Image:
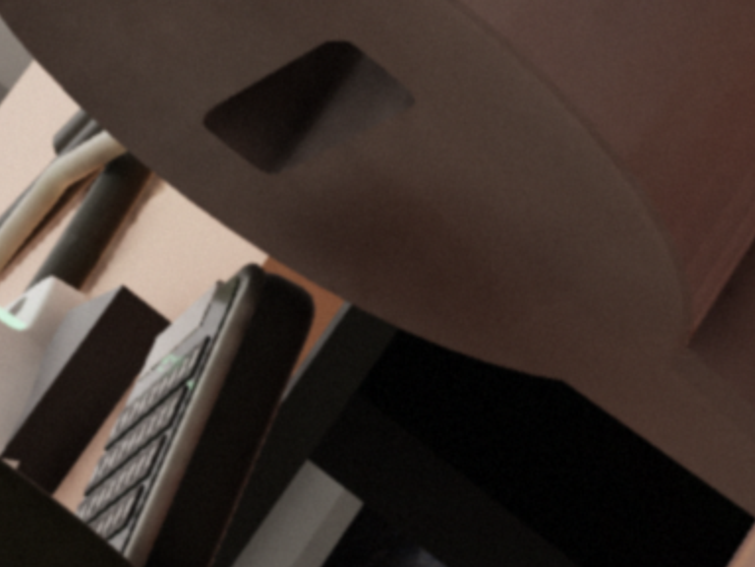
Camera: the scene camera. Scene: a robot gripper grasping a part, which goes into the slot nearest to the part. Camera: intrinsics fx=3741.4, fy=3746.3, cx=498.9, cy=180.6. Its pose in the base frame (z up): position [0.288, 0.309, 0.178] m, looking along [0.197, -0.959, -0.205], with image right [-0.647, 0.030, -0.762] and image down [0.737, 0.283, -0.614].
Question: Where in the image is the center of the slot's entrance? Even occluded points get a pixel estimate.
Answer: (302, 110)

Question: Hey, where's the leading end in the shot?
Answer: (235, 312)

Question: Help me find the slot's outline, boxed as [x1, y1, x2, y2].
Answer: [205, 40, 409, 174]

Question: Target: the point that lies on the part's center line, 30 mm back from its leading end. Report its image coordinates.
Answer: (153, 507)

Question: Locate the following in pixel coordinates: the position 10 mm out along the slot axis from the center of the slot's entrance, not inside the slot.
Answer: (261, 169)

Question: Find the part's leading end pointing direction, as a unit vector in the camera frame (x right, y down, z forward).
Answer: [0.34, -0.85, 0.40]

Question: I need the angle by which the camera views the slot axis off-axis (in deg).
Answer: 69°

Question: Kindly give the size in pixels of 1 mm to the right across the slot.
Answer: 7.7

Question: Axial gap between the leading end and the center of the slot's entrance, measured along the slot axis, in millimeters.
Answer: 18.5 mm

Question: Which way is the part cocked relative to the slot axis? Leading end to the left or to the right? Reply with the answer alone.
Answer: left

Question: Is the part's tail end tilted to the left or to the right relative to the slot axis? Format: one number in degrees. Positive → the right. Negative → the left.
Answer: 11

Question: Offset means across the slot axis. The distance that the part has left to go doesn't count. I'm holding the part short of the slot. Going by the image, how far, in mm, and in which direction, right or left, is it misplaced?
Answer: 8.2 mm, right

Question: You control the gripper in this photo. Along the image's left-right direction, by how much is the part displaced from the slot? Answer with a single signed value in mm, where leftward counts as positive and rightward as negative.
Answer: -8.2 mm

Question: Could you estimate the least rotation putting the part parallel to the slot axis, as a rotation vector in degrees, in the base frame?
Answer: [6, -9, -5]

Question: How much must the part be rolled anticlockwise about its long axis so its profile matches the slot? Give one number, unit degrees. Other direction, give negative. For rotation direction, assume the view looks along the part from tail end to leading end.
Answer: -6

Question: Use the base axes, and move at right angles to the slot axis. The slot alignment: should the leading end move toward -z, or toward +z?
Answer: +z

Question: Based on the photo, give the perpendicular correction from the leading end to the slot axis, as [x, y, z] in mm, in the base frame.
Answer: [-15.5, 23.4, 13.3]

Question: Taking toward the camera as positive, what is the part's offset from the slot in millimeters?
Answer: -30.0 mm

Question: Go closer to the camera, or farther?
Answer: Closer.
